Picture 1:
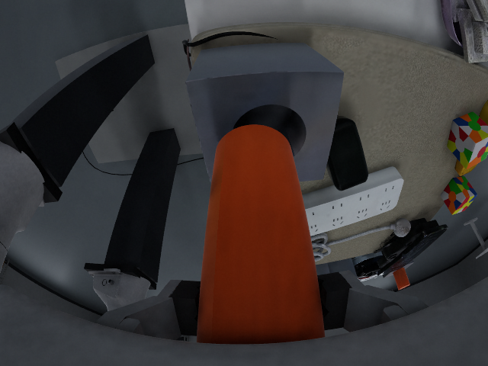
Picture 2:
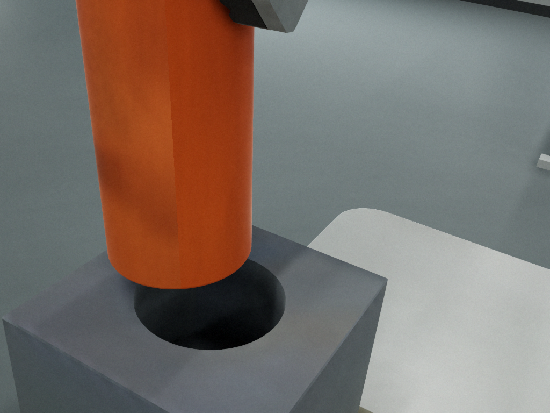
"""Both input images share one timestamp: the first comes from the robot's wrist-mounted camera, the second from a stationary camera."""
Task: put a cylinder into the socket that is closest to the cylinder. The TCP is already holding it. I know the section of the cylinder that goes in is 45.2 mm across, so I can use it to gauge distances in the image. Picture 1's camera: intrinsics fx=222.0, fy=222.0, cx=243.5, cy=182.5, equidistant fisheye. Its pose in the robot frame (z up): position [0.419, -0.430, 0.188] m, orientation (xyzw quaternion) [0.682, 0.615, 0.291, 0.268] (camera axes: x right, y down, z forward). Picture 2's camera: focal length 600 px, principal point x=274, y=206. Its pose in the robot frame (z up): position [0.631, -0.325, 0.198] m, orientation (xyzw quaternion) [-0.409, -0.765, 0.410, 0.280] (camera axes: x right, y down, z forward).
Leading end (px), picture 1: x=253, y=155
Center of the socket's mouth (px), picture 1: x=269, y=138
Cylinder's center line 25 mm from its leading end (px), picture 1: x=255, y=187
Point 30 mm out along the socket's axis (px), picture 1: x=277, y=169
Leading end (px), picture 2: x=180, y=247
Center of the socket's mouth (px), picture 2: x=210, y=296
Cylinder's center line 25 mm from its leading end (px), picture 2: x=177, y=177
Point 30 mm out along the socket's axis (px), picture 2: x=214, y=218
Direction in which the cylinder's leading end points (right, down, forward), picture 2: [-0.03, 0.87, 0.49]
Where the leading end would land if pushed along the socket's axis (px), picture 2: x=180, y=284
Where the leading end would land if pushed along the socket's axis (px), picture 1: x=251, y=141
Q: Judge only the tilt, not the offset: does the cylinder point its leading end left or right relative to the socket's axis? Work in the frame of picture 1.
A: Right
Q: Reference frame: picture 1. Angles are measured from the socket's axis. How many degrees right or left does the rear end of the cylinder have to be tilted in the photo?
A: 4° right.
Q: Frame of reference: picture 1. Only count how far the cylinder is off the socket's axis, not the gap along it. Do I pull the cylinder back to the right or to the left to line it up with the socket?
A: right
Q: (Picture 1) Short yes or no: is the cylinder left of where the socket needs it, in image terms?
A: Yes
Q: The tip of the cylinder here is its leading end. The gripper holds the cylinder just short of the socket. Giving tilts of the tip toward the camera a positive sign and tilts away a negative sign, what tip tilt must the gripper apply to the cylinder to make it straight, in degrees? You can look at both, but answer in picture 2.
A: -2°
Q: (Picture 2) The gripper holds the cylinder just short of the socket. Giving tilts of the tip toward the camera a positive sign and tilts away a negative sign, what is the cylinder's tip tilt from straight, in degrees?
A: +2°
